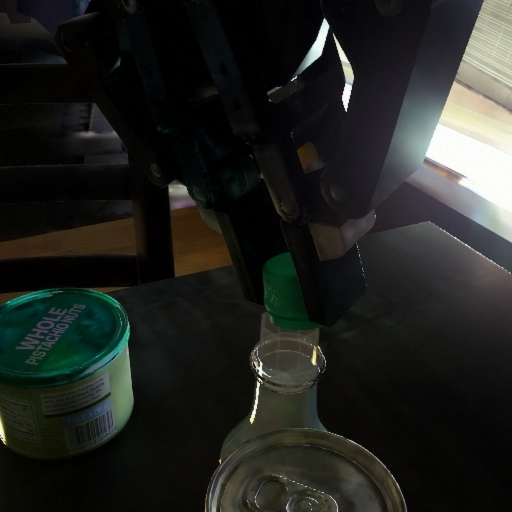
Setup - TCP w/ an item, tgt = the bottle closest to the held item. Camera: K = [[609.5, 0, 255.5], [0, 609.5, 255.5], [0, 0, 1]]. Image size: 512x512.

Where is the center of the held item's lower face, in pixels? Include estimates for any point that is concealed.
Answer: (304, 313)

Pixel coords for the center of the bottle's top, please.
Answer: (290, 322)

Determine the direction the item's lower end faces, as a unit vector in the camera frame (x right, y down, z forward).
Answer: [0.10, 0.93, 0.34]

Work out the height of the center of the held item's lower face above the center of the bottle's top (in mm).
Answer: 4

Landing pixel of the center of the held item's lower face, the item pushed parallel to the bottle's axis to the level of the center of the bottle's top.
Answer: (303, 323)

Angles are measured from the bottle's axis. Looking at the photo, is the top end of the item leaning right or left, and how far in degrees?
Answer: Left, 8°

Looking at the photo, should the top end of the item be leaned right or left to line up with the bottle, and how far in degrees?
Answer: Right, 8°

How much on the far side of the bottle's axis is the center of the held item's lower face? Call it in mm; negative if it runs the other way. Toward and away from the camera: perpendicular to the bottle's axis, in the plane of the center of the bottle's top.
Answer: 0

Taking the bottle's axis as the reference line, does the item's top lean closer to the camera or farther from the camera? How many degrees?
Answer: 9° farther
